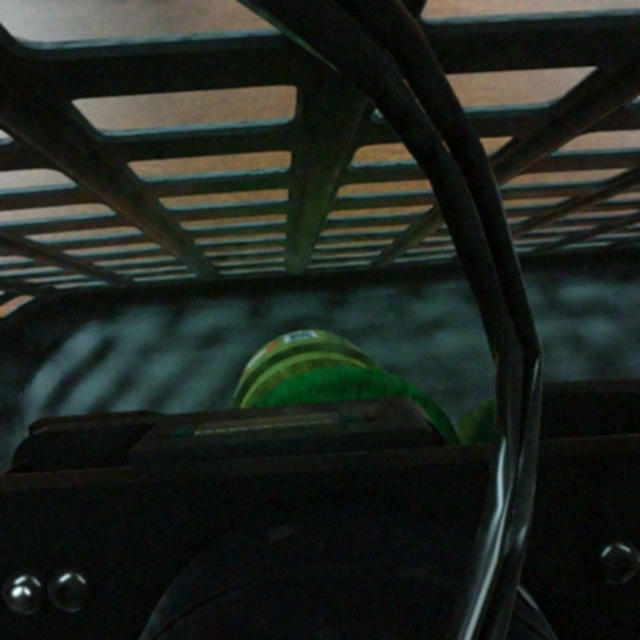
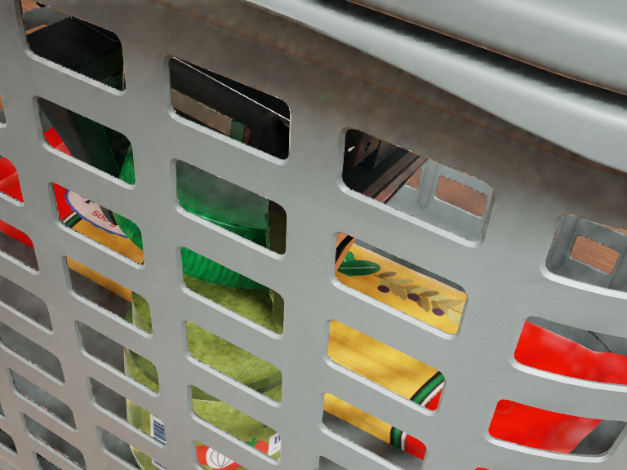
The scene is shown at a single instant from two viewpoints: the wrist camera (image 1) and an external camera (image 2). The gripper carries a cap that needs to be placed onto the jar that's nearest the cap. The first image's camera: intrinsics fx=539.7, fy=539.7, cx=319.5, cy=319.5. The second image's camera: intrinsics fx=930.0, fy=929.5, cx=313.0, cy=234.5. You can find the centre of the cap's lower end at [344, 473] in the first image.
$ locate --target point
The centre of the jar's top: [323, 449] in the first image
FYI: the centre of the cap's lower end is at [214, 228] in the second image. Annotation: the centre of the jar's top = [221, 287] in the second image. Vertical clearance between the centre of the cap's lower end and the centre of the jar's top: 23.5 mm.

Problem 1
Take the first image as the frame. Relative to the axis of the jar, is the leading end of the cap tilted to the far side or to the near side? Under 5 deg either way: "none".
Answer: near side
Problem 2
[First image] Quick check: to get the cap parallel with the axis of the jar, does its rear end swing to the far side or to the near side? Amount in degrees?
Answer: 14.8 deg to the near side
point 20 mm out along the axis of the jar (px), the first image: [329, 469]
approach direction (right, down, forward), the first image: [-0.08, -0.06, 0.99]
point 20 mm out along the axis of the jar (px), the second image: [223, 241]
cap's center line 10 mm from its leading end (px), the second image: [223, 201]
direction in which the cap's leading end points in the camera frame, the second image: [-0.34, 0.83, 0.44]
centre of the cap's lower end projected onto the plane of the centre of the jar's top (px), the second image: [212, 281]
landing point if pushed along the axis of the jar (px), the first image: [334, 448]
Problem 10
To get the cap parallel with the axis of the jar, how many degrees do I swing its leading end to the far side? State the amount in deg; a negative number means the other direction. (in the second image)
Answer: +9.6
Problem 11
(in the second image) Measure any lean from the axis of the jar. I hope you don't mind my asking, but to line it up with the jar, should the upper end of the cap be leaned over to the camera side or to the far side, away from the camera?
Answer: Camera side
